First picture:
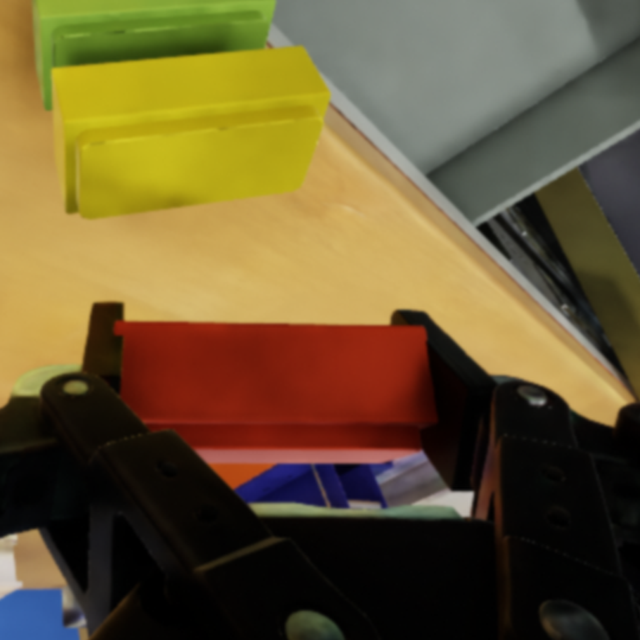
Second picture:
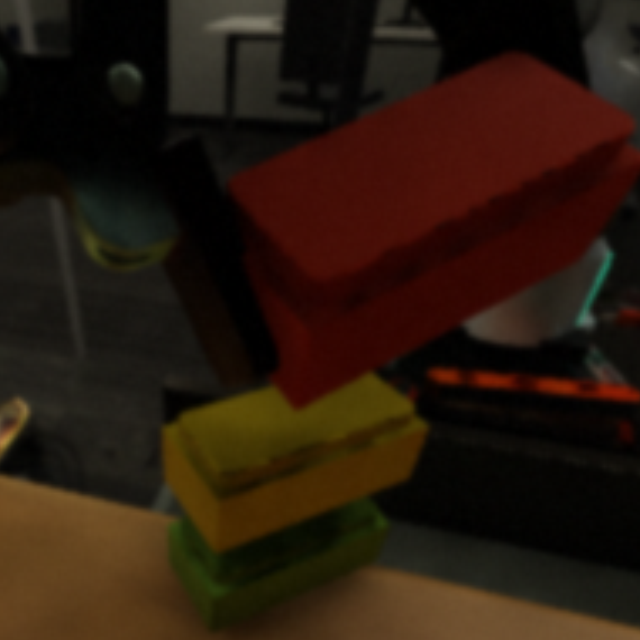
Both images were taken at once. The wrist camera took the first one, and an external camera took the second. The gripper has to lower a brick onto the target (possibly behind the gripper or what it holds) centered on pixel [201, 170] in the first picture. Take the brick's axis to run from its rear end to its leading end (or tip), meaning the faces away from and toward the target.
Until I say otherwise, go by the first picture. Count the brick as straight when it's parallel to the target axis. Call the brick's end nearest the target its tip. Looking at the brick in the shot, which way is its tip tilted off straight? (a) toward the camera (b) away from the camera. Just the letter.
a
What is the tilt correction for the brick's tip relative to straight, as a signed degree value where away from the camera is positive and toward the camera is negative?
+10°
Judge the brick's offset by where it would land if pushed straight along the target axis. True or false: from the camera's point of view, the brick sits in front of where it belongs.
False
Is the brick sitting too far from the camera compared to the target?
Yes
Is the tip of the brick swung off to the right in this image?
Yes.
